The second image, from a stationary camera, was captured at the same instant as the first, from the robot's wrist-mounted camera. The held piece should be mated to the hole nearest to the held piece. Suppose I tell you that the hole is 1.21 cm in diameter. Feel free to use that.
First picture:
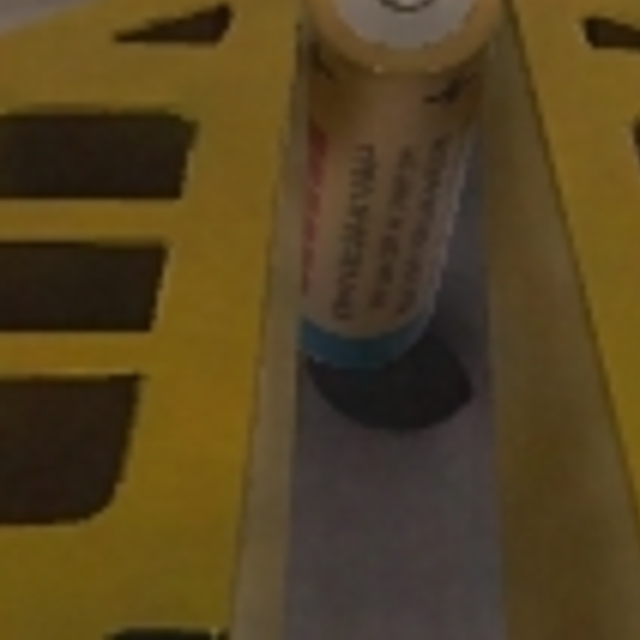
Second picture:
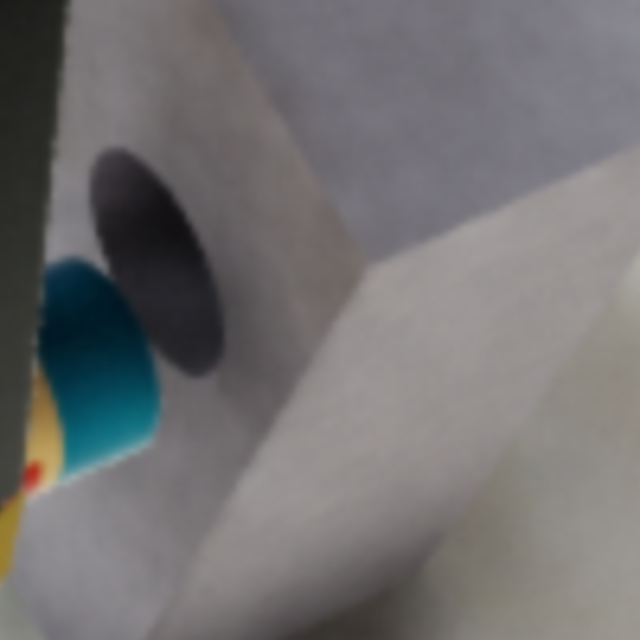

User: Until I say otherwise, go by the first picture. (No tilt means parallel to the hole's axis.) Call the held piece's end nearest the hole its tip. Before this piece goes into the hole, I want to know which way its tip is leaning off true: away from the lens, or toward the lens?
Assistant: Away from the lens

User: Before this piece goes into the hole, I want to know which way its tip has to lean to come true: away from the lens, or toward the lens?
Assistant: Toward the lens

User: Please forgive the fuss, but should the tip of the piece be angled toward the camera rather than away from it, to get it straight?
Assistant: Yes

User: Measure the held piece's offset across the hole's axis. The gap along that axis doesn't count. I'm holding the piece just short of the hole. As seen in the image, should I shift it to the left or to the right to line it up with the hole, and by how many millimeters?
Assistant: To the right, 3.1 mm

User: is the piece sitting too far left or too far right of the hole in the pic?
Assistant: too far left
